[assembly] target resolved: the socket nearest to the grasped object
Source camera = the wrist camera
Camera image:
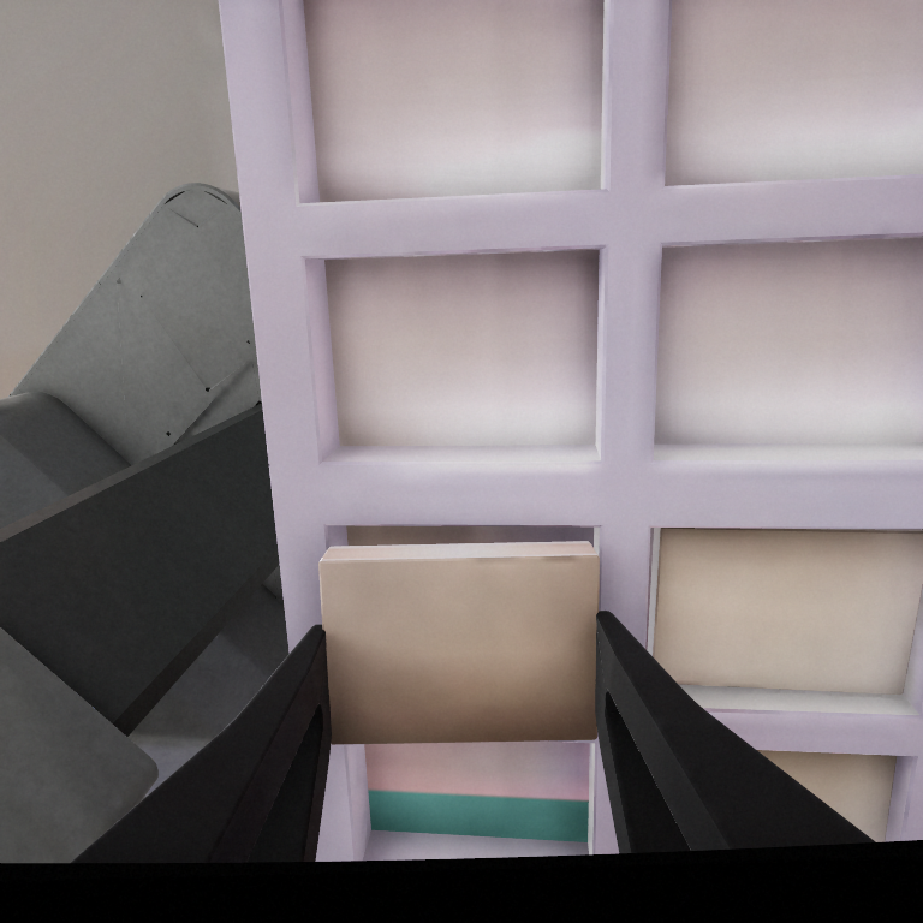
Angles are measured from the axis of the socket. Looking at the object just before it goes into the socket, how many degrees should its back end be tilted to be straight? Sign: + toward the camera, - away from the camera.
-6.8°
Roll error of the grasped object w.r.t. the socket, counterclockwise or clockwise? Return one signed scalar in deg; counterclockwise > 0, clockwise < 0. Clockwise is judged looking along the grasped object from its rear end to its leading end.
-0.2
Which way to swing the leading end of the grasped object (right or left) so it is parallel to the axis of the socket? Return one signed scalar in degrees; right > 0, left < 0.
4.5
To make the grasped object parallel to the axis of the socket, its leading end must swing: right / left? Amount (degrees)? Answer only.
4.5° right
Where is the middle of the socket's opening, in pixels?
[463, 617]
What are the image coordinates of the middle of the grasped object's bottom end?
[461, 631]
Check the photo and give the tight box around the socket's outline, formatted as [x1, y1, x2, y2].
[325, 524, 601, 706]
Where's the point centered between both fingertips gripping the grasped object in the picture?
[461, 640]
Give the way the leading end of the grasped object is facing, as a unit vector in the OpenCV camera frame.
[0.01, -0.17, 0.99]
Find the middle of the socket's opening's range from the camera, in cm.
15.0 cm
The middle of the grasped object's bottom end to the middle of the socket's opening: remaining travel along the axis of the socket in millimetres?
5.5 mm
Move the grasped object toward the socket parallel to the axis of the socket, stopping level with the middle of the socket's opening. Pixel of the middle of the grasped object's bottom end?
[464, 618]
